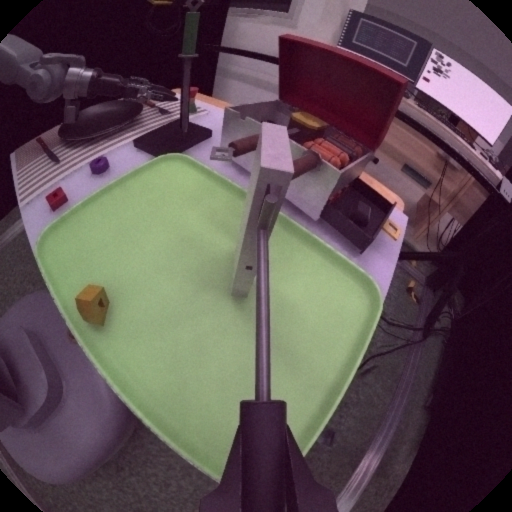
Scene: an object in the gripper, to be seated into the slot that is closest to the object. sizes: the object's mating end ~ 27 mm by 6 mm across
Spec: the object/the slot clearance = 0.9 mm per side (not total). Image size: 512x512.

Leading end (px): (265, 212)
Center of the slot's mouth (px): (268, 204)
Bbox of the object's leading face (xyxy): [256, 193, 276, 228]
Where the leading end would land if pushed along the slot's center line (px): (266, 204)
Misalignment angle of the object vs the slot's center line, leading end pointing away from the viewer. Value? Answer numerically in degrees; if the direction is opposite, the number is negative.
-2.6
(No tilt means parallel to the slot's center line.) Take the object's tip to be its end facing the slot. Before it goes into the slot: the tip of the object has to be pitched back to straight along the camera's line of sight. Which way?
Away from the lens
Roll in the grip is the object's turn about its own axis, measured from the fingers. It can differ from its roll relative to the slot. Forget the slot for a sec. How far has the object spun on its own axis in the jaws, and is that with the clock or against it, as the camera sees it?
6.2 degrees with the clock
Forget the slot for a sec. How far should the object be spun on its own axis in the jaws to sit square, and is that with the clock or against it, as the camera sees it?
6.2 degrees against the clock
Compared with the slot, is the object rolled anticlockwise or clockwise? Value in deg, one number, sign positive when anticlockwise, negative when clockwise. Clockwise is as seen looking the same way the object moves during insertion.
+1.0
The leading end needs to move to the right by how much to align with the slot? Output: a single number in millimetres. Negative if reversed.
+1.5
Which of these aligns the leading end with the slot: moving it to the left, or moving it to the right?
Right
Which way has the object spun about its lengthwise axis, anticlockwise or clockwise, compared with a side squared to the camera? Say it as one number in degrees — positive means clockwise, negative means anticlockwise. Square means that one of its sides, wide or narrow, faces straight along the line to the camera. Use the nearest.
+12.5
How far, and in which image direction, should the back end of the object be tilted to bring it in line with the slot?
1.6° to the left
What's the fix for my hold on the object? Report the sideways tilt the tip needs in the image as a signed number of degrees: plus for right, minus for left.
1.6°
